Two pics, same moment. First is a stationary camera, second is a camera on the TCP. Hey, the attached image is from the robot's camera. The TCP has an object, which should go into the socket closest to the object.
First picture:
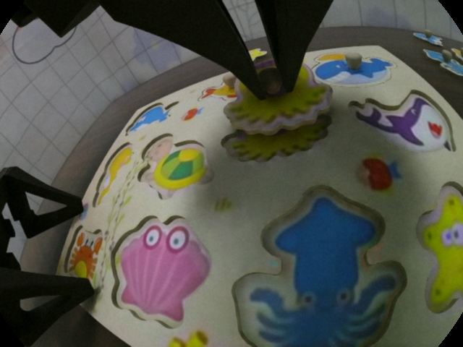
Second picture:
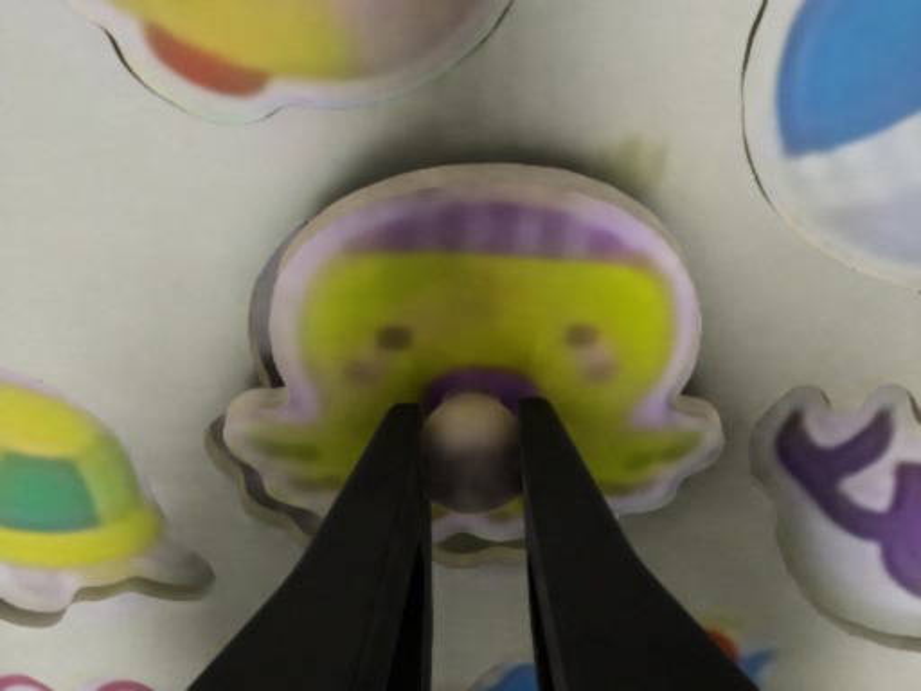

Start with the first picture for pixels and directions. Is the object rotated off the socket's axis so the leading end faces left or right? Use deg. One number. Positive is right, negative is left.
0
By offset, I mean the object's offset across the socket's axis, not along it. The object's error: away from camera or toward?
Away from the camera.
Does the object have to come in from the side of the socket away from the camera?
Yes
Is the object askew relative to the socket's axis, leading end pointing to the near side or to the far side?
Far side
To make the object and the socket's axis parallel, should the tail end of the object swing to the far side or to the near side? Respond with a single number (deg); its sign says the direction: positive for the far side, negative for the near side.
+15
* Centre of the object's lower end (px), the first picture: (276, 93)
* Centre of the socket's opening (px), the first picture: (274, 122)
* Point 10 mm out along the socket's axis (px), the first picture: (269, 108)
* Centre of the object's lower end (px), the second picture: (477, 384)
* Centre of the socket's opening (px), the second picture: (436, 412)
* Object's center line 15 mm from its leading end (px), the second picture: (480, 483)
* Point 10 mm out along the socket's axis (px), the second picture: (434, 454)
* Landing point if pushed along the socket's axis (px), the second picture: (477, 339)
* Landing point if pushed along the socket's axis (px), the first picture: (280, 110)
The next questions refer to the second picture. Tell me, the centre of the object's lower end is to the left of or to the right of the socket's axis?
Right
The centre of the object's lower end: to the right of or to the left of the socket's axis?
Right
